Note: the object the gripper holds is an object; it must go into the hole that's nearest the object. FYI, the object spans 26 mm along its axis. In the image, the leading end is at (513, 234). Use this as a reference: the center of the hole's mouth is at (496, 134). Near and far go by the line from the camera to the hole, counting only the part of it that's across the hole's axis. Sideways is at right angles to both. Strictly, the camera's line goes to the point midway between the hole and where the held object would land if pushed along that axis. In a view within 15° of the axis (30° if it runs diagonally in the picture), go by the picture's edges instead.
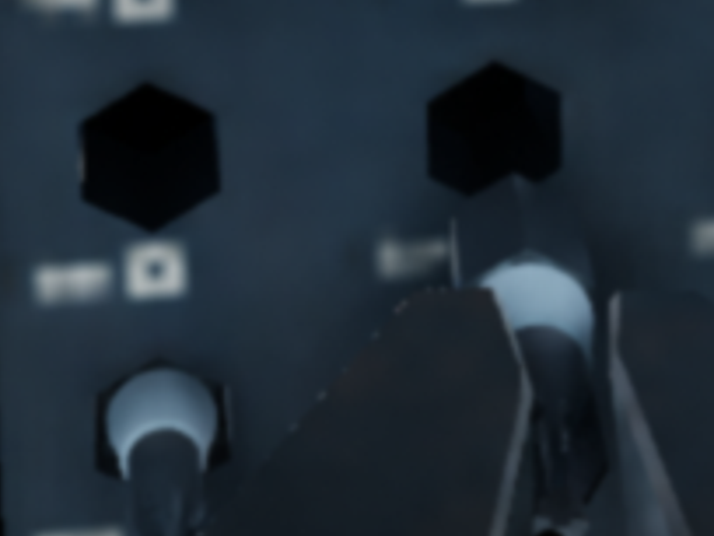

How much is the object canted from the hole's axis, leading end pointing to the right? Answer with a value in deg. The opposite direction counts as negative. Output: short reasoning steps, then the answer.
Leading end at (513, 234)
20 mm back along its center line: (548, 435)
If it were straight, that would be at (592, 416)
The difference has a component of 48.4 px to the left
At about 23.32 px/mm, that's 48.4 / 23.32 = 2.1 mm
Its tail end leans asin(2.1 / 20) = 6° that way, so its leading end points to the right
So: 6
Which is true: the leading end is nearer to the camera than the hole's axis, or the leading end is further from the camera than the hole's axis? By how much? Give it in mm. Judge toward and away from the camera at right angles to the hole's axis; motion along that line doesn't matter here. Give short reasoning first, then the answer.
Leading end at (513, 234), hole at (496, 134)
Gap along the axis ≈ 2.8 mm
Pushed straight in, it lands at (504, 213)
Its miss has a component of 74.4 px further from the camera
Scale that way ≈ 17.76 px/mm
Offset = 74.4 / 17.76 = 4.2 mm
So: Further, 4.2 mm
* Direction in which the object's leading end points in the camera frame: [-0.04, -0.24, 0.97]
